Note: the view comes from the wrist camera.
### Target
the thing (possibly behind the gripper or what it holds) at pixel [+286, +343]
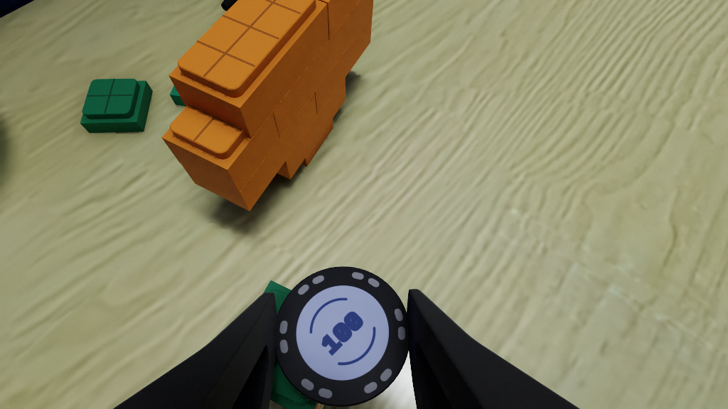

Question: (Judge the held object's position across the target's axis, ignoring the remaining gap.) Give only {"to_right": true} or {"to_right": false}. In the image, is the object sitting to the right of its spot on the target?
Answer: {"to_right": true}

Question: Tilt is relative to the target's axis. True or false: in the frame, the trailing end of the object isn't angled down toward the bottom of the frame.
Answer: True

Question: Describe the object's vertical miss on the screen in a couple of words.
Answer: Too far up

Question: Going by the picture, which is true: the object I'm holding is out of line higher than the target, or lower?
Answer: higher

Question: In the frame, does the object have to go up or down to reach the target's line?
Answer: It has to go down in the frame.
